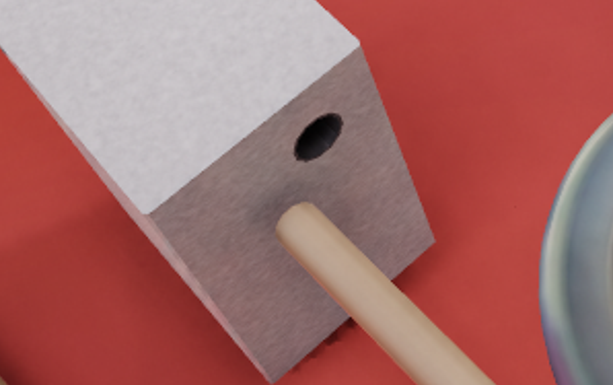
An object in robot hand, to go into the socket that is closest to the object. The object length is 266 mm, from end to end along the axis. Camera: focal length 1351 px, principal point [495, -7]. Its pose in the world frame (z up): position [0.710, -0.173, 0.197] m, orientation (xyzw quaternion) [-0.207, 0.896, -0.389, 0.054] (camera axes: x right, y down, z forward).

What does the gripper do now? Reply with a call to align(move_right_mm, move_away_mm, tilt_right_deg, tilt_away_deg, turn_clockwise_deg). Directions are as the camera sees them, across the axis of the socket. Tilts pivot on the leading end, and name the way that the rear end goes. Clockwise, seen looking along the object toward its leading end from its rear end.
align(10.1, -4.4, -2, 2, 0)

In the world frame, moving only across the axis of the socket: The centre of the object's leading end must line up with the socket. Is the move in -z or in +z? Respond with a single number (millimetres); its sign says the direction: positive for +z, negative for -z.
8.1

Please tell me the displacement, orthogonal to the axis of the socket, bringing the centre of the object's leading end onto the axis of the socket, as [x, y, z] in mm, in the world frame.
[-3.0, -6.9, 8.1]

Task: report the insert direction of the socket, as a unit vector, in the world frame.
[0.92, -0.40, 0.00]

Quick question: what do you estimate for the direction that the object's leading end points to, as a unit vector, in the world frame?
[0.92, -0.39, -0.05]
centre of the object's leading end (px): [293, 220]
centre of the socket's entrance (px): [318, 137]
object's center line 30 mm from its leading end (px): [436, 364]
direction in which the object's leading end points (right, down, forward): [-0.67, -0.51, 0.54]
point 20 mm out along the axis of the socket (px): [411, 230]
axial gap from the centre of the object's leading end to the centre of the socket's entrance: 4.1 mm
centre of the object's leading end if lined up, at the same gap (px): [336, 155]
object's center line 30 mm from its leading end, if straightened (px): [434, 372]
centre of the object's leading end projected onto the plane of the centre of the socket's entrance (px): [275, 201]
